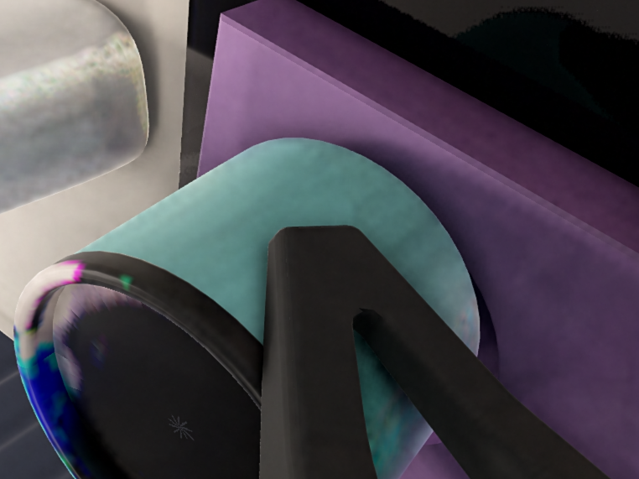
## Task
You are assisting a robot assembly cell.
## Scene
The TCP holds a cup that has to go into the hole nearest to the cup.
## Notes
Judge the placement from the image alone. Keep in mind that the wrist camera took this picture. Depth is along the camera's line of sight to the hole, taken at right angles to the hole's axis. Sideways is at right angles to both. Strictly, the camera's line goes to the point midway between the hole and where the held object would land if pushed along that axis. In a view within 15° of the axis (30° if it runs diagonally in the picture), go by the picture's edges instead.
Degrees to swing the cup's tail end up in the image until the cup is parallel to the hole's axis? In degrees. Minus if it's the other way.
1
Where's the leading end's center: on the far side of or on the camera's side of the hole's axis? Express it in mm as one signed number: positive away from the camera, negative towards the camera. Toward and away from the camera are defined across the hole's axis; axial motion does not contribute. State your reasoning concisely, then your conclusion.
Leading end at (337, 282), hole at (355, 318)
Gap along the axis ≈ 6.1 mm
Pushed straight in, it lands at (354, 267)
Its miss has a component of 32.8 px towards the camera
Scale that way ≈ 3.28 px/mm
Offset = 32.8 / 3.28 = 10.0 mm
Final answer: -10.0
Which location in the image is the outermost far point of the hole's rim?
(287, 377)
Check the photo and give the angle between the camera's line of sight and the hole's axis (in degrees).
49
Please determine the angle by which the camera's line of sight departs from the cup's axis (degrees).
47
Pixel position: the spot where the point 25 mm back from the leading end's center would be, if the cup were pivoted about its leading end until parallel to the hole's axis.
(256, 352)
